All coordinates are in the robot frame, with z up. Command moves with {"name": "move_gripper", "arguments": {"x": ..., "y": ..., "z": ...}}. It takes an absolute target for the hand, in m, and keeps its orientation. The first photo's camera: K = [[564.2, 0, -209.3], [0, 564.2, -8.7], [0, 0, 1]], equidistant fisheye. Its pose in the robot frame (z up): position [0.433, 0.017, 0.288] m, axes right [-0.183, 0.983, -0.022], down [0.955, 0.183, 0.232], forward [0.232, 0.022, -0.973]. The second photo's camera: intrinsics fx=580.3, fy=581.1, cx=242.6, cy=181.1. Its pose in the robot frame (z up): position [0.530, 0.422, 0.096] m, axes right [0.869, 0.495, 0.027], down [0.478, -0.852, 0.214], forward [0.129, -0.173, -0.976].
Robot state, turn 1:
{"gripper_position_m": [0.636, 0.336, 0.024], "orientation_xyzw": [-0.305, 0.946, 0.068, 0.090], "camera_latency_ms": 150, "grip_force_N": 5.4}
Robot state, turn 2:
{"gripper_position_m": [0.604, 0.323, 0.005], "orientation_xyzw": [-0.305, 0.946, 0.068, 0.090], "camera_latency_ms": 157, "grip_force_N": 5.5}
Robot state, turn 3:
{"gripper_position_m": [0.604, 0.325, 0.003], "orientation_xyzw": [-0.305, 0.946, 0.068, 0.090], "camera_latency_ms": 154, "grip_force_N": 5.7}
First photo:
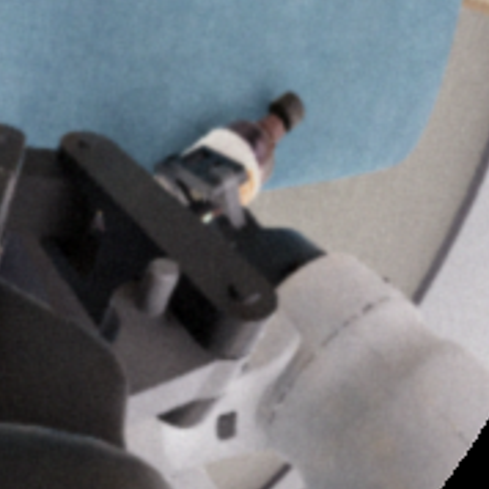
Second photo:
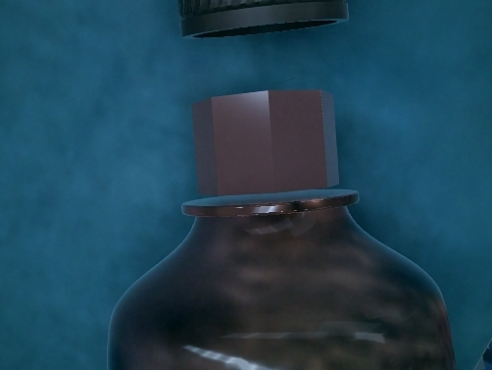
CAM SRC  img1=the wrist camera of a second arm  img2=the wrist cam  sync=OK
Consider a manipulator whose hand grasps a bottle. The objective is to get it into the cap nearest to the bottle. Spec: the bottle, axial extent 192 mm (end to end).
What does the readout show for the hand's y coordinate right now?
0.325
